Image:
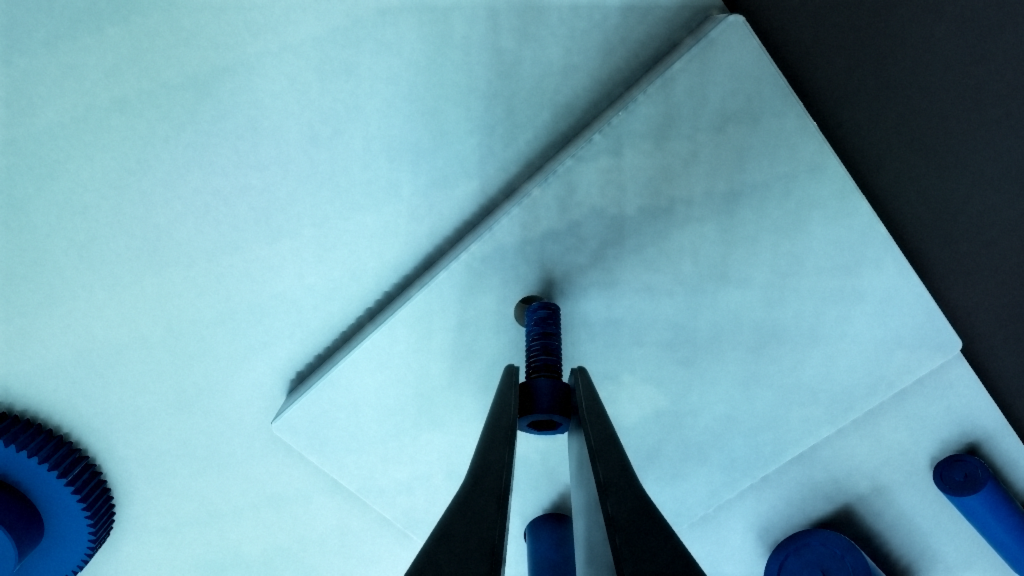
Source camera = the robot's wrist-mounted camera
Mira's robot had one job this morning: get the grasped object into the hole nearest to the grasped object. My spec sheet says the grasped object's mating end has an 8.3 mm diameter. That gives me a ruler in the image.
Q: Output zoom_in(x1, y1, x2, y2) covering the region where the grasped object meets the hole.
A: zoom_in(450, 250, 650, 450)
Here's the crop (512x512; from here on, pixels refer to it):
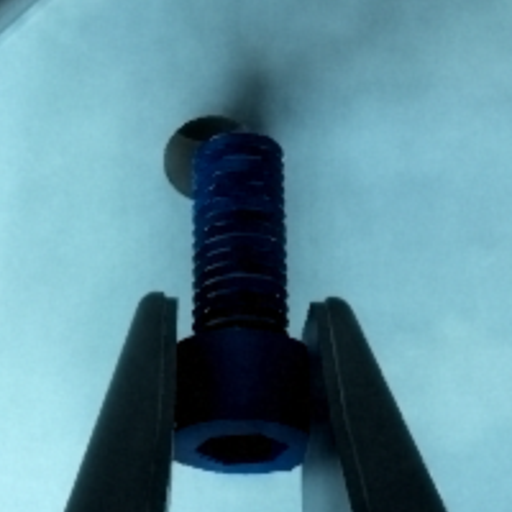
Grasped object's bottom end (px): (238, 152)
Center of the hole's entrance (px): (211, 160)
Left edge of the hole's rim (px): (164, 166)
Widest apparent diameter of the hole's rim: 94 px
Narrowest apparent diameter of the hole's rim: 83 px
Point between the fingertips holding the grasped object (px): (235, 314)
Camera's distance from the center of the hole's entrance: 13.9 cm
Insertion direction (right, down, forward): [-0.01, -0.39, 0.92]
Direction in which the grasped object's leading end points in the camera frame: [0.03, -0.83, 0.55]
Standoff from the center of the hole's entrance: 0.42 cm
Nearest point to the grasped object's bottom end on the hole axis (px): (213, 179)
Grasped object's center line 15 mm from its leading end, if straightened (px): (250, 230)
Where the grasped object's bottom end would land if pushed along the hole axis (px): (235, 133)
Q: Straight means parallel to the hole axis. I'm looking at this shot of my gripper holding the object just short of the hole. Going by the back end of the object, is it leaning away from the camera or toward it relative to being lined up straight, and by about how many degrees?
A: Away from the camera, 32.7°
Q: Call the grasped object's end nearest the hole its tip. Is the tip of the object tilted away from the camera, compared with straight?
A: No
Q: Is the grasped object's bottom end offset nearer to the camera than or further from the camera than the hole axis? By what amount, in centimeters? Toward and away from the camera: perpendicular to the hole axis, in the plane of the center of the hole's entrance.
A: 0.25 cm nearer
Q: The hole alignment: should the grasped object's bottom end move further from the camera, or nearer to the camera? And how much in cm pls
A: 0.25 cm further
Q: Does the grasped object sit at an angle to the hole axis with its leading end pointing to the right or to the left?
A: Right
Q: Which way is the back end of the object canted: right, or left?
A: It's canted left.
